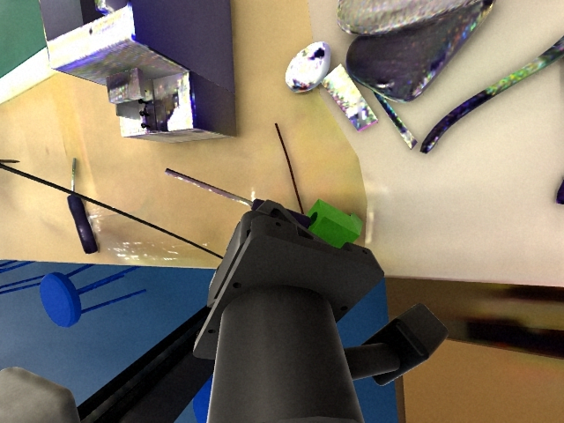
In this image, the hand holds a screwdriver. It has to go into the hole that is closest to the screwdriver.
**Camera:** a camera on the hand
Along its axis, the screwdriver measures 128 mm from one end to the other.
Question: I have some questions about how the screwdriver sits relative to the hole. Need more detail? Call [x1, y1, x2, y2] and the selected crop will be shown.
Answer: [250, 170, 350, 270]
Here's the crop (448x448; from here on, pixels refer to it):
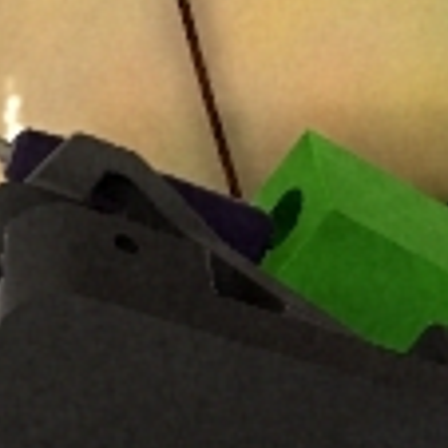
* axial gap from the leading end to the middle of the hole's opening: 0.0016 m
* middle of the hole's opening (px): (283, 218)
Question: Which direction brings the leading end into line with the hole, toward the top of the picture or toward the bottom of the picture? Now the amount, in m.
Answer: up, 0.0061 m
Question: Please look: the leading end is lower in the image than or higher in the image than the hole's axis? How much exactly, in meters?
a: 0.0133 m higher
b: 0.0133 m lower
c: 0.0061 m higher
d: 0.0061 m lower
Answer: d
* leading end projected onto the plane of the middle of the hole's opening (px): (271, 245)
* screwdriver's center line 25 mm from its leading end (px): (155, 202)
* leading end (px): (264, 241)
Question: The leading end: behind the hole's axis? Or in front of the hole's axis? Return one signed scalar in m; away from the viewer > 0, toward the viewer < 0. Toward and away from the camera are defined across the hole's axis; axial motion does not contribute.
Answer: -0.0011
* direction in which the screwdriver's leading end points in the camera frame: [0.91, 0.33, 0.27]
